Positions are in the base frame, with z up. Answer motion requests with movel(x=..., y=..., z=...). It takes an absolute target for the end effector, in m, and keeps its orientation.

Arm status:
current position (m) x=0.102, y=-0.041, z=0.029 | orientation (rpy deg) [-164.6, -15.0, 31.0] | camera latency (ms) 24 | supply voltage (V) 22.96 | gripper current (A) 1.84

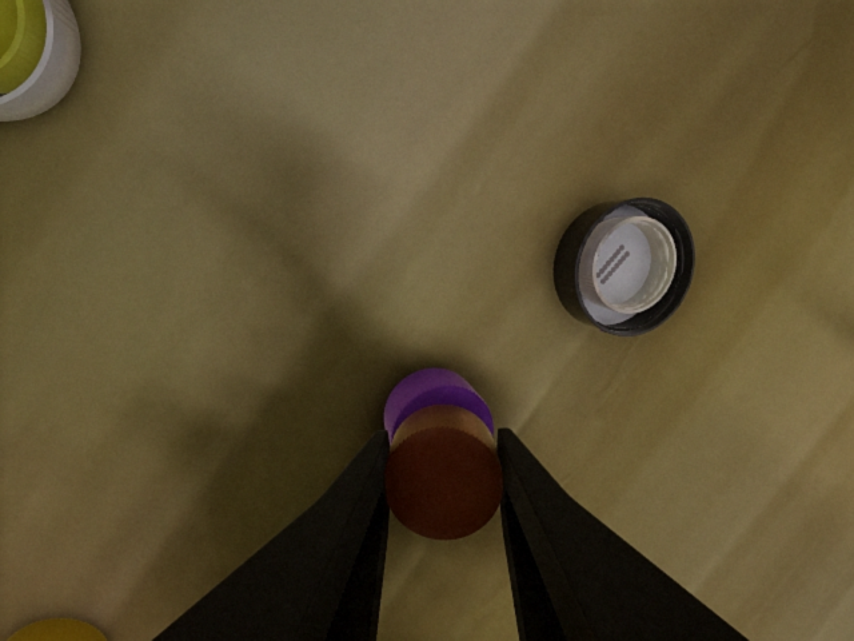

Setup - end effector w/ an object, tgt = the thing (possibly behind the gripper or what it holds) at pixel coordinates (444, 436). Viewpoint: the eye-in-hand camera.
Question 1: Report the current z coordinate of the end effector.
0.029 m
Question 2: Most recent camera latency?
24 ms
